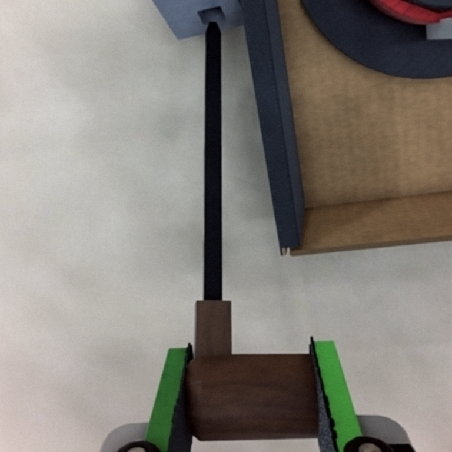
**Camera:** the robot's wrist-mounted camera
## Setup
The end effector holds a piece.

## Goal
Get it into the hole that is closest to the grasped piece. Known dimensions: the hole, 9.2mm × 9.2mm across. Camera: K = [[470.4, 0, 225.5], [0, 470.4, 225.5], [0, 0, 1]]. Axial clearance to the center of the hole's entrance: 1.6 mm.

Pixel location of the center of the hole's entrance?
[211, 15]

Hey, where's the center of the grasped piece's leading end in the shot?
[212, 23]

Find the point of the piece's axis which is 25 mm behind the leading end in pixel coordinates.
[212, 80]

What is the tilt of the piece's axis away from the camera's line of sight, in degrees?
51

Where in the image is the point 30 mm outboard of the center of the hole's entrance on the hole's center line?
[217, 89]

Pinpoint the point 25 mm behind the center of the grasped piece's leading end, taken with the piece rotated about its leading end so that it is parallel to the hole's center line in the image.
[217, 84]

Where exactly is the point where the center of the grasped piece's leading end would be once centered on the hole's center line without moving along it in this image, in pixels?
[212, 19]

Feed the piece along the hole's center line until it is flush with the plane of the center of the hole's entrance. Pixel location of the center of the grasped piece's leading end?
[212, 19]

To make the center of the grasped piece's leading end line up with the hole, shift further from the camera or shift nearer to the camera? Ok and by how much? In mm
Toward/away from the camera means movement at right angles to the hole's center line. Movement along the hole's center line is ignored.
2.4 mm nearer

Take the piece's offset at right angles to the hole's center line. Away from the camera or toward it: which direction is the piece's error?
Away from the camera.

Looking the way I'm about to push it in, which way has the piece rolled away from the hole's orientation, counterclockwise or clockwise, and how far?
Clockwise, 21°.

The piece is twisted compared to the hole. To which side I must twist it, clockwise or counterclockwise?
Counterclockwise

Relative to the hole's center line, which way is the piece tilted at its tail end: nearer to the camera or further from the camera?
nearer

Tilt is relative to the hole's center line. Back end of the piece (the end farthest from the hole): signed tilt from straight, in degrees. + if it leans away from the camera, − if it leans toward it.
-6°

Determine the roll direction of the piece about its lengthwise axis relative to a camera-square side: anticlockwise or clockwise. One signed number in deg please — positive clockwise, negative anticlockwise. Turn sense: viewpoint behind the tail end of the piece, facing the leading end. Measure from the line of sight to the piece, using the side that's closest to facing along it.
5
